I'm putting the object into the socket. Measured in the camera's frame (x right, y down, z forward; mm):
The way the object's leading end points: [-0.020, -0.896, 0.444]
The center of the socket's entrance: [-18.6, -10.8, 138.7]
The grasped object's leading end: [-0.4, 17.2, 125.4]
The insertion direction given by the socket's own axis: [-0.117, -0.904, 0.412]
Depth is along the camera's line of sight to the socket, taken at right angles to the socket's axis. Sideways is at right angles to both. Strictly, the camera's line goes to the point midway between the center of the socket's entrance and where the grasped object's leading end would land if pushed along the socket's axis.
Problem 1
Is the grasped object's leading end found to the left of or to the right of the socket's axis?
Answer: Right
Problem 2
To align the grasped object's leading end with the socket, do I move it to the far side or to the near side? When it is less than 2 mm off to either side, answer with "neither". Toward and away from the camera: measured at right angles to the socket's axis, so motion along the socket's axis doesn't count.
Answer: neither
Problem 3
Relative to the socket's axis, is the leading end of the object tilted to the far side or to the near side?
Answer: Far side
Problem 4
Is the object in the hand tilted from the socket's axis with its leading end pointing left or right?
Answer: Right
